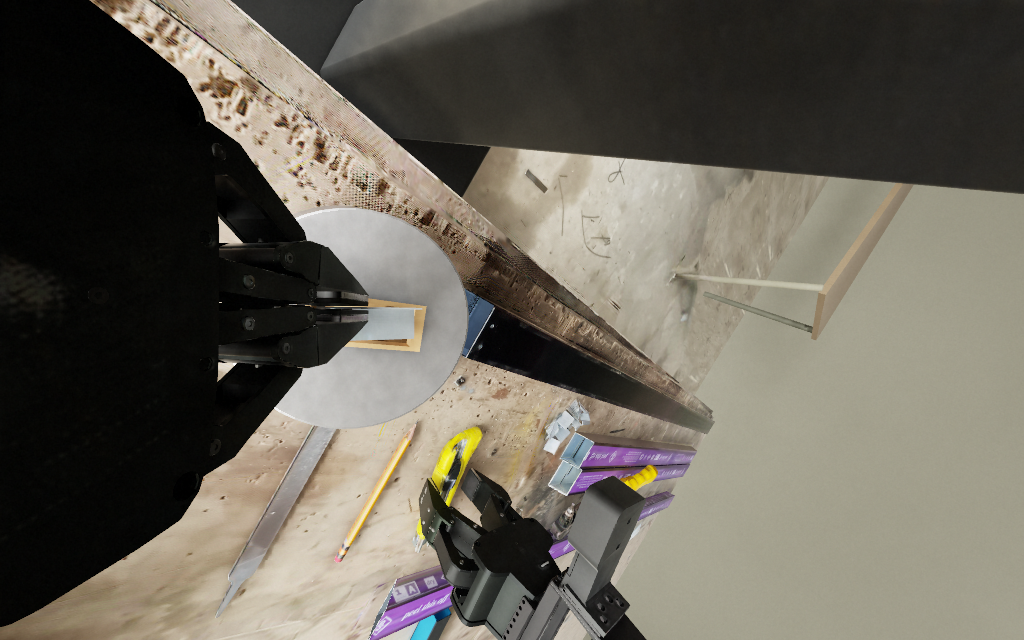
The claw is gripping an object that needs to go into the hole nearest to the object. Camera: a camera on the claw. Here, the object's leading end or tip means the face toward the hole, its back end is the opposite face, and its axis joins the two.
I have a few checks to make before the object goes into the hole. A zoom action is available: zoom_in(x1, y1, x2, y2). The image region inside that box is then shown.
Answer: zoom_in(230, 200, 470, 440)
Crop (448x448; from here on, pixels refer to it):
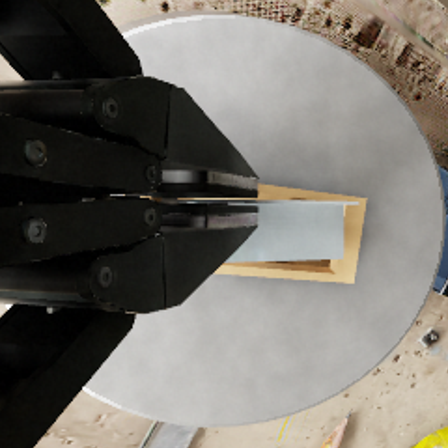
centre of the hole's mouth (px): [251, 229]
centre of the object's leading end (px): [258, 230]
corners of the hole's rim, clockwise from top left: [153, 178], [346, 204], [335, 273], [142, 258]
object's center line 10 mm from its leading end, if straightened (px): [261, 236]
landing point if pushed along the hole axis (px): [255, 225]
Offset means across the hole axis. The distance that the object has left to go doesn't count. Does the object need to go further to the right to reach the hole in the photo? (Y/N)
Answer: N
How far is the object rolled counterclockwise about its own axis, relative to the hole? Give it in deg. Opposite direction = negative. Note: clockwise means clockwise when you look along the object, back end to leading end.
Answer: 6.7
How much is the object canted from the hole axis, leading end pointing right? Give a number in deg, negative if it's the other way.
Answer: -2.8
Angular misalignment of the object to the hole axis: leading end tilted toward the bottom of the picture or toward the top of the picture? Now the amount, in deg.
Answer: down, 6.5 degrees
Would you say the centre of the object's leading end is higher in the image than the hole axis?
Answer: yes
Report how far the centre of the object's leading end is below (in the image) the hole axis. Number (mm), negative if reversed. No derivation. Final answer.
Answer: -1
